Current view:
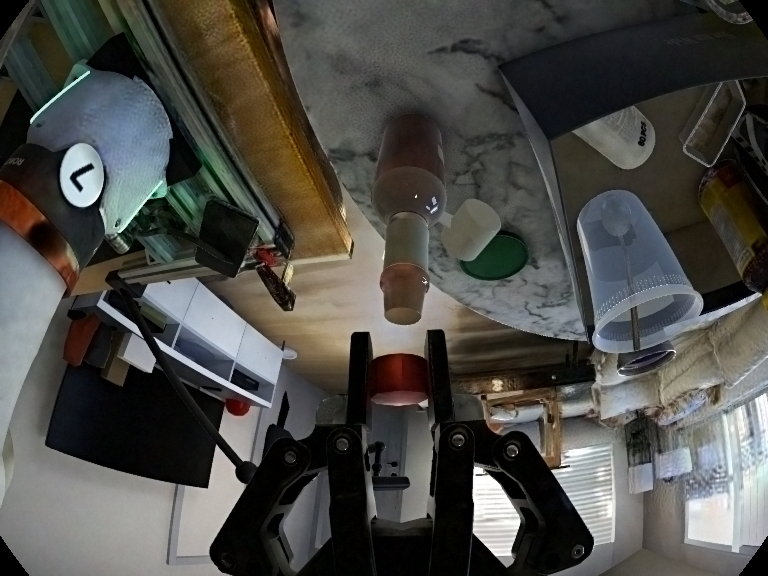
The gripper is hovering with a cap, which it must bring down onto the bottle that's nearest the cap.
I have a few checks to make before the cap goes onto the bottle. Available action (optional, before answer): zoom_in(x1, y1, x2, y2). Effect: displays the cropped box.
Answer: zoom_in(310, 260, 520, 470)
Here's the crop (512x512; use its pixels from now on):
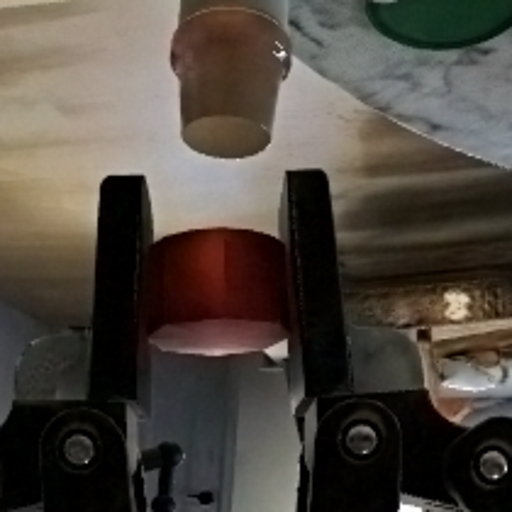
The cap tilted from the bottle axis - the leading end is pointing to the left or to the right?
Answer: left
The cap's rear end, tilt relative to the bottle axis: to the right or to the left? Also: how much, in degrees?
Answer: right, 5°
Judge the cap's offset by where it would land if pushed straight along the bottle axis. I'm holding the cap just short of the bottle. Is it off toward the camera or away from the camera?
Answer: It's off toward the camera.
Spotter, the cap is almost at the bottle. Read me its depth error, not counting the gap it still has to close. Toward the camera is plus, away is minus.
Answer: +10.9 mm
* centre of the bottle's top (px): (226, 138)
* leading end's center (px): (216, 255)
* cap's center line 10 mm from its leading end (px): (217, 311)
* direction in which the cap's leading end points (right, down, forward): [0.00, -0.82, 0.58]
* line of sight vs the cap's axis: 69°
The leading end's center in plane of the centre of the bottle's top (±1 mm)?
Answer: no
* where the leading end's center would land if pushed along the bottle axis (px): (226, 110)
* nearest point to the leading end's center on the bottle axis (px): (216, 276)
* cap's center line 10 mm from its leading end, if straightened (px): (211, 311)
